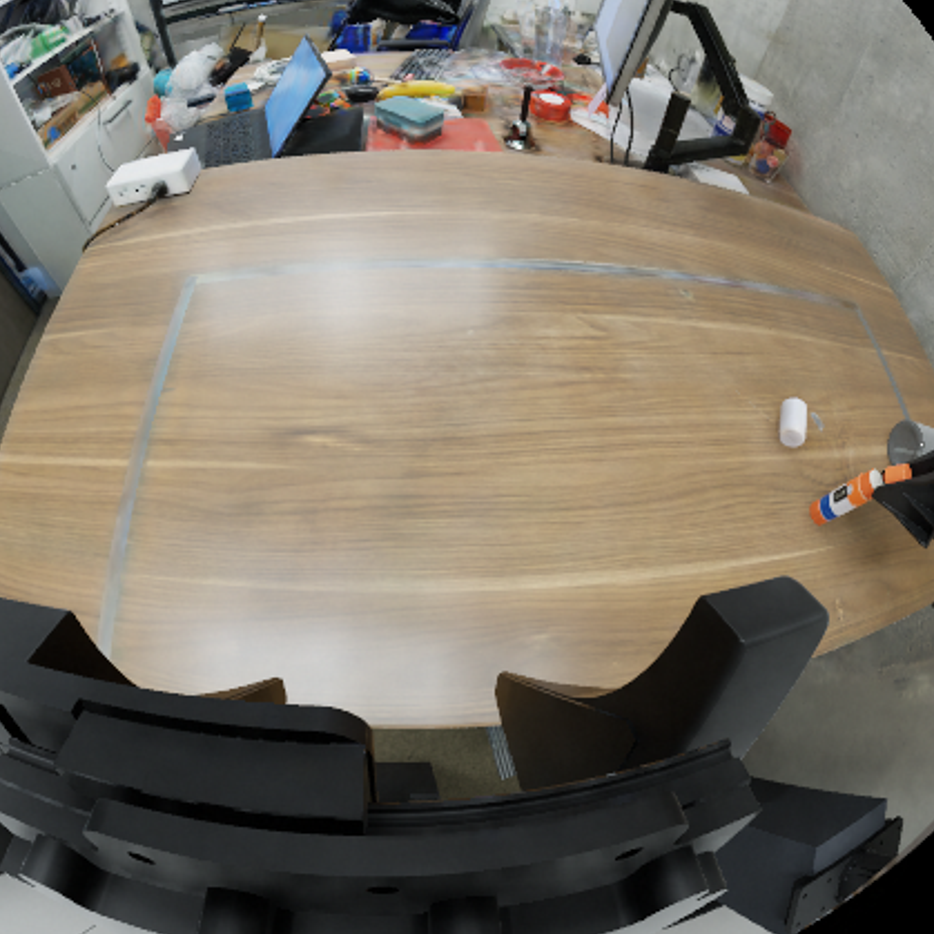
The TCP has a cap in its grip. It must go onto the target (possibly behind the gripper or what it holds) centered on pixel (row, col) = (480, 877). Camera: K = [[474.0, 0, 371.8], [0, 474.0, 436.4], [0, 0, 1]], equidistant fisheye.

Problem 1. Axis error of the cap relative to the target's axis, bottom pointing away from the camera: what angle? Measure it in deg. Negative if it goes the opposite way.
-9

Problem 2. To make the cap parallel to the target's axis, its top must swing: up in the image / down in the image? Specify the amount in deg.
Up, 17°

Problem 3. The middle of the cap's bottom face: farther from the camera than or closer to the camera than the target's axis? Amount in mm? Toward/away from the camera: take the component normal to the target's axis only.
Unclear from this view: somewhere between 15.0 mm closer and 5.0 mm farther. A closer look or another angle would help.

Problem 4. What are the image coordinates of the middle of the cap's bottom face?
(888, 481)

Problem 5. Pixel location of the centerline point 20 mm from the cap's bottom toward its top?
(905, 478)

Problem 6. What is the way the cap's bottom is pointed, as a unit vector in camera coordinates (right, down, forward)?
[-0.14, 0.18, 0.97]

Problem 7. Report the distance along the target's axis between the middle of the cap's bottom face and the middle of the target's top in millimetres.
Can't tell exactly from this far: about 0 to 54 mm. A closer look would help.

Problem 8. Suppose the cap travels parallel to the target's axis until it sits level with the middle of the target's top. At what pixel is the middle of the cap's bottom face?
(880, 486)

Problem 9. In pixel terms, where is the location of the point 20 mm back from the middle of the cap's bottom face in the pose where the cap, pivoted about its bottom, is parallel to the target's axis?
(902, 473)
